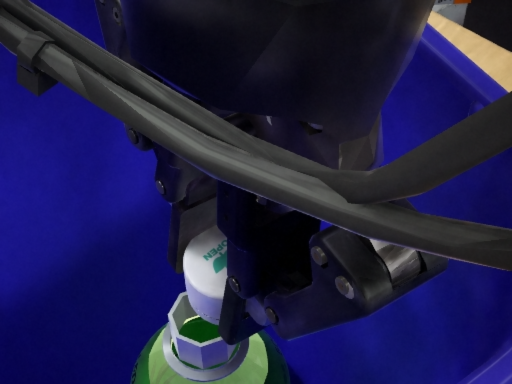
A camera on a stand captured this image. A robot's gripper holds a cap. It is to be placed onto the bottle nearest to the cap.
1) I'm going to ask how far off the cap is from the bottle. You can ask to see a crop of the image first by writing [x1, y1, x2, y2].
[120, 174, 330, 384]
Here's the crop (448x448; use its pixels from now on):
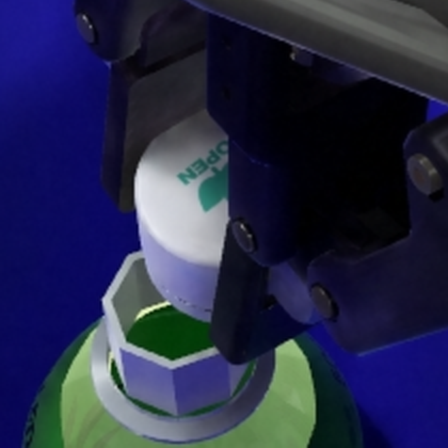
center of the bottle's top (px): [176, 301]
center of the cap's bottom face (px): [233, 244]
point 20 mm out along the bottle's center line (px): [169, 238]
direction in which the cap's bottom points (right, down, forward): [0.02, 0.56, 0.83]
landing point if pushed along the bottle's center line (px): [234, 258]
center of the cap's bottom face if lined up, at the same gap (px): [175, 288]

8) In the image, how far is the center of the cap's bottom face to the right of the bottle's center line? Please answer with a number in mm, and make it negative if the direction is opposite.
10.2

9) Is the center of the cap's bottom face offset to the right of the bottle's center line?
yes

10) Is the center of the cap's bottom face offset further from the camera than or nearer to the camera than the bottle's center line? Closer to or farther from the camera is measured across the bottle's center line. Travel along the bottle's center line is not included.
further
